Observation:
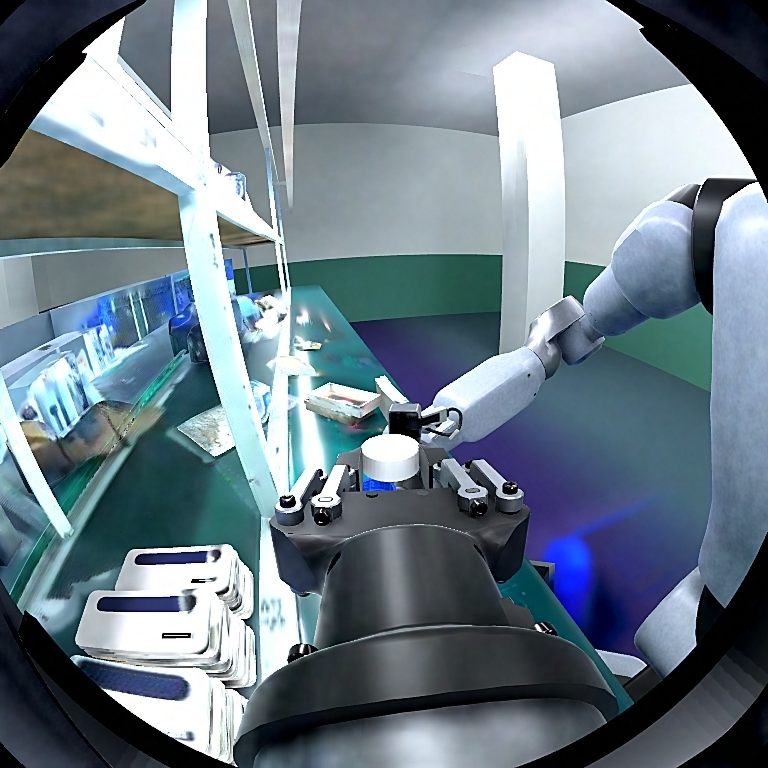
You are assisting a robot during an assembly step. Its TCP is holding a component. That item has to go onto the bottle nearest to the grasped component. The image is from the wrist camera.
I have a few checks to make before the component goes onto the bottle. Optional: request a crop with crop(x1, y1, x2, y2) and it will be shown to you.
crop(320, 420, 450, 550)
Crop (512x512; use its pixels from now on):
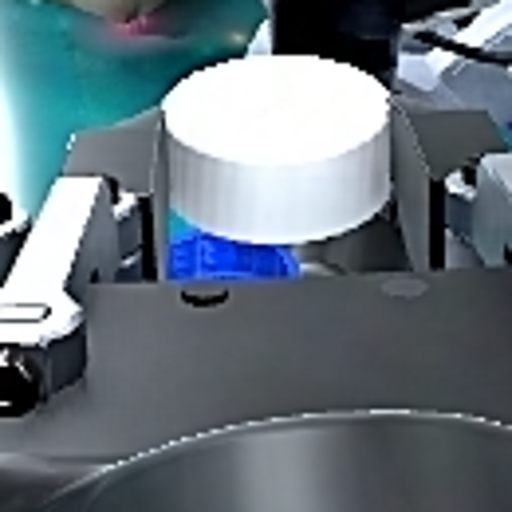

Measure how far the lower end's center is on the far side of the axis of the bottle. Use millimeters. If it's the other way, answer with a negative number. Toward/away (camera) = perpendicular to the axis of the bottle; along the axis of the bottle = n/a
-6.9

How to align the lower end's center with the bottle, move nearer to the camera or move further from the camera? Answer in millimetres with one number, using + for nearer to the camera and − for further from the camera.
-6.9

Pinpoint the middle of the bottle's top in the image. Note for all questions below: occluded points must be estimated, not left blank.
(215, 278)

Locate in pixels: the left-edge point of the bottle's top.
(129, 281)

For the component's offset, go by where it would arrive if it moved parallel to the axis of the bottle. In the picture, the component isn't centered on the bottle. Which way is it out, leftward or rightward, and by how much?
Rightward, 11.4 mm

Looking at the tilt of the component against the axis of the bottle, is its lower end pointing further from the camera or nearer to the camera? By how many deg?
5° nearer

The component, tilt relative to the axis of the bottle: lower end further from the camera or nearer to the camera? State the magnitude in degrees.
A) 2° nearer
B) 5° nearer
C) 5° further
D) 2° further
B

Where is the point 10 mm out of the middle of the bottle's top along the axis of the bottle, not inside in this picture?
(212, 233)

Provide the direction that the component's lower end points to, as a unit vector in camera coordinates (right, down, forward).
[0.03, 0.96, 0.29]

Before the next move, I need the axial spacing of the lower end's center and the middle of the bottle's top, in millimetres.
24.4

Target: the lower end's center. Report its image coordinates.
(279, 184)

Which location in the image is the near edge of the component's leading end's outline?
(284, 245)

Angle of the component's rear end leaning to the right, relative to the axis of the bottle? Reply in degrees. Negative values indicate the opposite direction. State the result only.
0

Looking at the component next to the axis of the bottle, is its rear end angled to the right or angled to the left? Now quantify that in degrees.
0°

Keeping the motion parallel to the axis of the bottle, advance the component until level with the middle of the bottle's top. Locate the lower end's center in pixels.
(283, 299)
